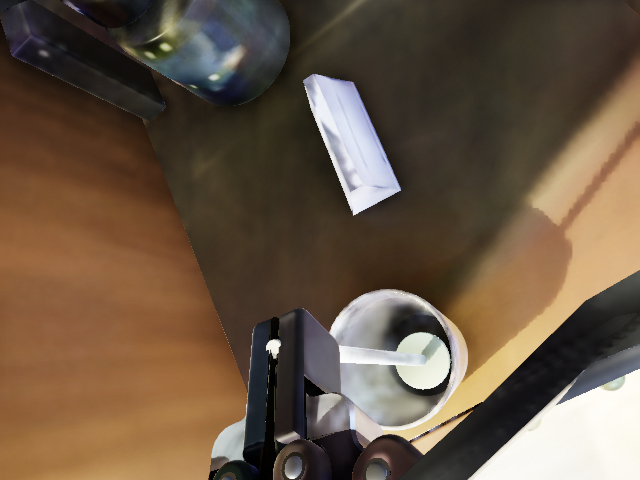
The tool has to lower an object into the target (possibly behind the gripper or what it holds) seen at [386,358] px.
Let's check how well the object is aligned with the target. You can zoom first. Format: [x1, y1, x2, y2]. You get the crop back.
[290, 130, 640, 480]
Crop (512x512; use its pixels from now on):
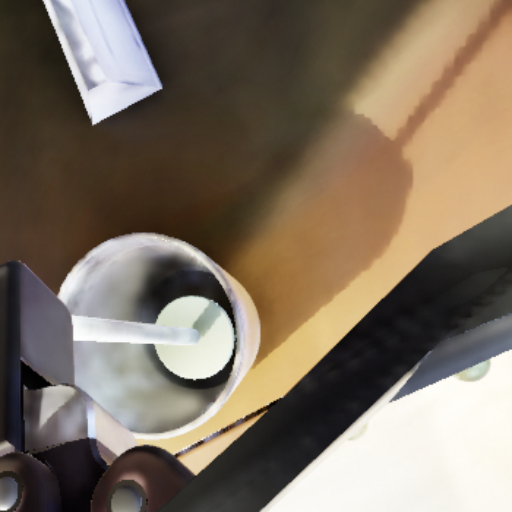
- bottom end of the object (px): (194, 336)
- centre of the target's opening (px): (141, 333)
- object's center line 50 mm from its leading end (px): (140, 332)
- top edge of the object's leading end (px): (188, 296)
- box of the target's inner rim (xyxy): [56, 238, 236, 432]
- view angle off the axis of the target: 20°
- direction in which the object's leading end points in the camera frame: [0.45, 0.21, 0.87]
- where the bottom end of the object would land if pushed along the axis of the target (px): (197, 336)
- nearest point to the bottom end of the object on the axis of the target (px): (138, 334)
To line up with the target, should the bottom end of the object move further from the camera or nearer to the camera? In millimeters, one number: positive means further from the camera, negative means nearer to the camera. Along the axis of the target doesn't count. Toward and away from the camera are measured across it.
18.8
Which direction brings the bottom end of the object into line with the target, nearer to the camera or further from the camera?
further
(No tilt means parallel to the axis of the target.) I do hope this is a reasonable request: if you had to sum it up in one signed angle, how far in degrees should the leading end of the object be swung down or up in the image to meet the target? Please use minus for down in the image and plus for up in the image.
+3°
